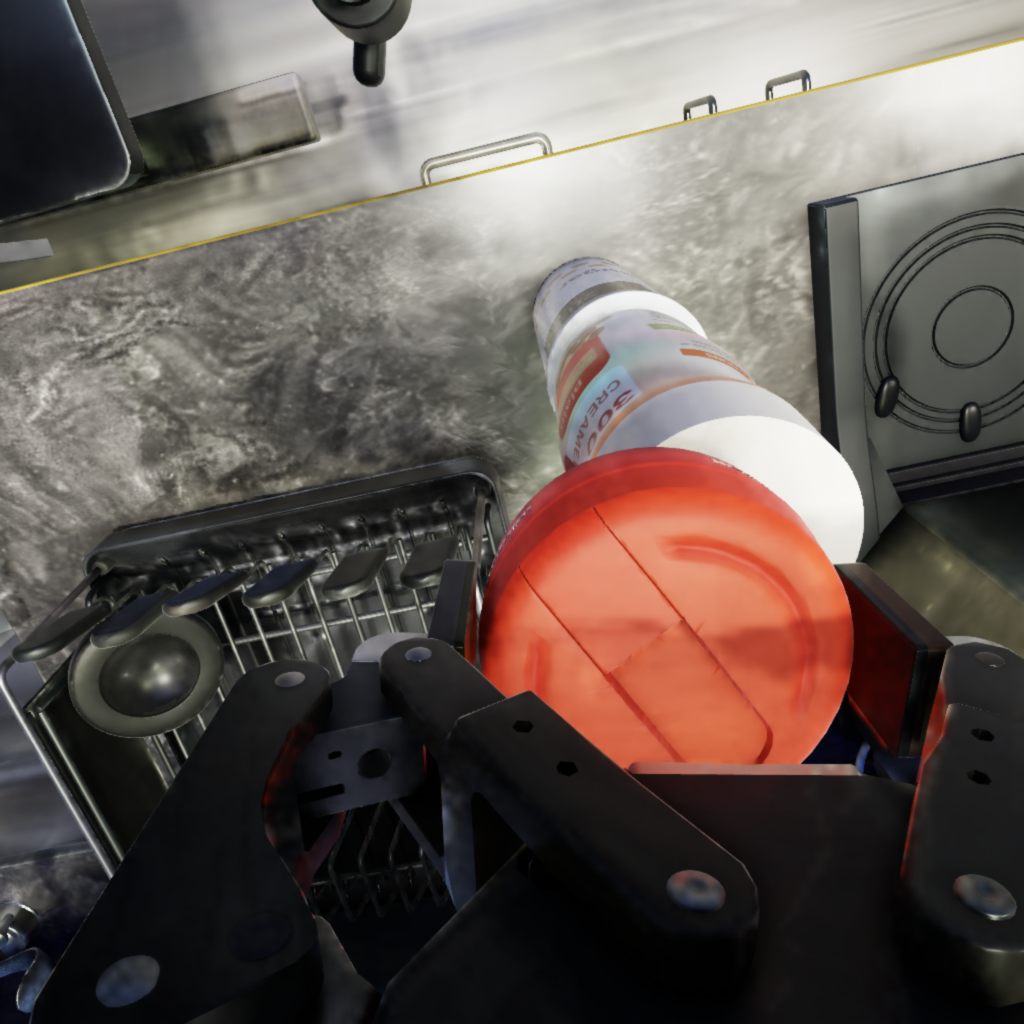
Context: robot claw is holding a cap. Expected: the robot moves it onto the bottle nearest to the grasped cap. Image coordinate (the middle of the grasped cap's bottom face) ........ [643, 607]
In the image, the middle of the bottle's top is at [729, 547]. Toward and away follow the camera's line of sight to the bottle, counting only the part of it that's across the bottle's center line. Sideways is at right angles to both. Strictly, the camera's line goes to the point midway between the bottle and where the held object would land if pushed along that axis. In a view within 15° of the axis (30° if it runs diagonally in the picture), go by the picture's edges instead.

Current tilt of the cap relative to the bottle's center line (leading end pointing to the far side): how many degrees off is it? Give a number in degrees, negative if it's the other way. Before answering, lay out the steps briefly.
If it were straight, the cap would be seen about 33° from end-on
It's seen about 27° from end-on
Its tail end leans 33 - 27 = 6° to the near side, so its leading end points to the far side
Answer: 6
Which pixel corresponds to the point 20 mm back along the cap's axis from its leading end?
[660, 649]
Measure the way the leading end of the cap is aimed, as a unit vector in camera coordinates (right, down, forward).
[0.00, -0.31, 0.95]
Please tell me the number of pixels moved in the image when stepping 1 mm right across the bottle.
4.1
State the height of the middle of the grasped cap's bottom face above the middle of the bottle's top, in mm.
17.9 mm
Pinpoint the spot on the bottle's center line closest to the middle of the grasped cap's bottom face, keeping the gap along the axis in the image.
[751, 582]
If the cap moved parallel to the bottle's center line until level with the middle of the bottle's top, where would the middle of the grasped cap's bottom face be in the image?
[631, 570]
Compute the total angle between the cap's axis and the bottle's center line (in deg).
6°
